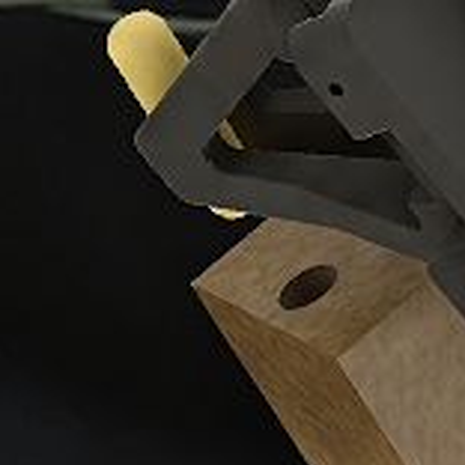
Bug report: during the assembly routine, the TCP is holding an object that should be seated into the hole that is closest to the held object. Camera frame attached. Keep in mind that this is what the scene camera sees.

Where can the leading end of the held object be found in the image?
[245, 207]
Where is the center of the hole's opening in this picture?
[307, 286]
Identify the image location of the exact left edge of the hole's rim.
[279, 305]
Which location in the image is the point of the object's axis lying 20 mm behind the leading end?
[185, 114]
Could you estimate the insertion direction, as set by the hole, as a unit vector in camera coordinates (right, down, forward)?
[0.48, 0.73, 0.50]
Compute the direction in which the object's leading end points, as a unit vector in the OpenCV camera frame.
[0.48, 0.73, 0.49]
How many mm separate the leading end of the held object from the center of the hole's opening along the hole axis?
14.6 mm
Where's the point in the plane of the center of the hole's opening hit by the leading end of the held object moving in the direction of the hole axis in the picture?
[288, 274]
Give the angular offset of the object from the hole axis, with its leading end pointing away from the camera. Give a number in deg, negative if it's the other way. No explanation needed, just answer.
-1
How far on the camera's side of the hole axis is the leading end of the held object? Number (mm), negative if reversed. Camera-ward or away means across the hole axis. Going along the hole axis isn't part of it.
-7.5
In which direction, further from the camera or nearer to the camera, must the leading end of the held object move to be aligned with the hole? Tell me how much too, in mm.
7.5 mm nearer
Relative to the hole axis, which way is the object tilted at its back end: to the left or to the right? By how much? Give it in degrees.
0°
